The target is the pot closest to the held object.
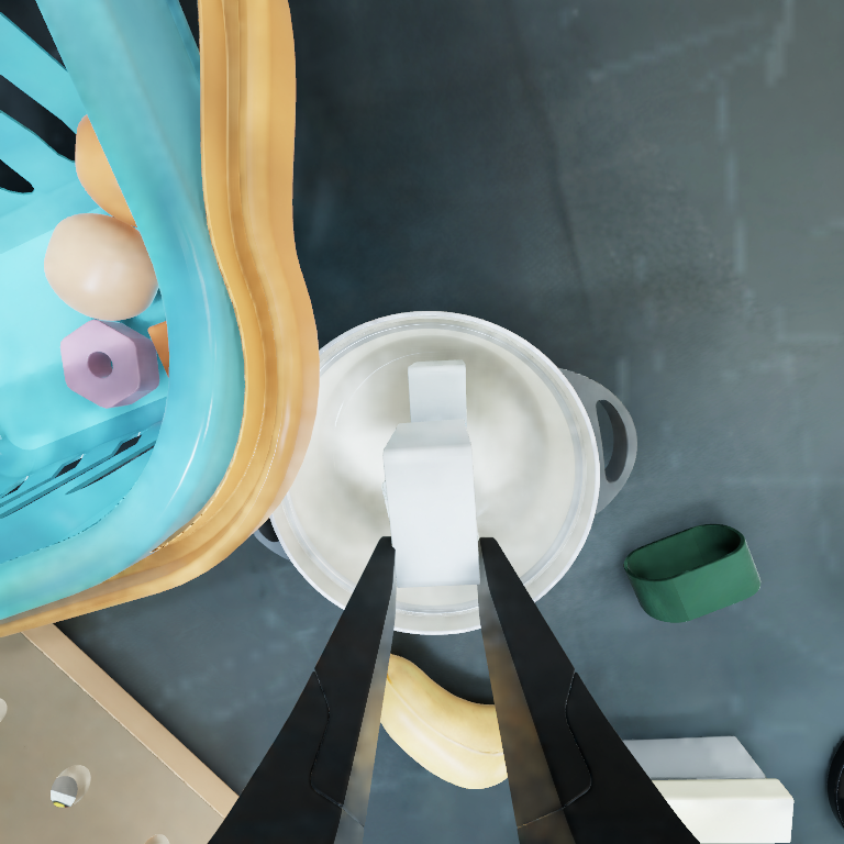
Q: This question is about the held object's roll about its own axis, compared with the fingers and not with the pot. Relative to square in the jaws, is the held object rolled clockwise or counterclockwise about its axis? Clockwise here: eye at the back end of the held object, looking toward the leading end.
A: counterclockwise
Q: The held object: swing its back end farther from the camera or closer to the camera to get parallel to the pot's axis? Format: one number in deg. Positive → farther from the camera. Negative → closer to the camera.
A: -1
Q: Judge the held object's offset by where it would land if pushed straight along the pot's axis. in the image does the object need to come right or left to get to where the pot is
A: left
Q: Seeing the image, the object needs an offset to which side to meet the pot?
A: The left
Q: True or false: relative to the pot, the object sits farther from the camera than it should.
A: False
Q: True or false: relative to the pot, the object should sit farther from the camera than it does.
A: True
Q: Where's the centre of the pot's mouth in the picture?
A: (426, 485)
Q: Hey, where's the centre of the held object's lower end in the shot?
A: (435, 473)
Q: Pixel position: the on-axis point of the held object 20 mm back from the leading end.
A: (434, 495)
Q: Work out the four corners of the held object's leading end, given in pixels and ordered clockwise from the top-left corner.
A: (399, 422), (463, 418), (470, 521), (409, 524)
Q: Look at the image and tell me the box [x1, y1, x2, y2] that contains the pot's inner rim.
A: [267, 316, 595, 631]
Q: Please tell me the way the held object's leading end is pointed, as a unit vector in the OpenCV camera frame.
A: [0.05, -0.19, 0.98]
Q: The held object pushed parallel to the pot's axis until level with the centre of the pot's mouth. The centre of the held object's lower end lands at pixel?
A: (435, 472)
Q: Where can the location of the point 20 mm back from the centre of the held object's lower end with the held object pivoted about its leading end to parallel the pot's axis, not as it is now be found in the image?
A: (433, 494)
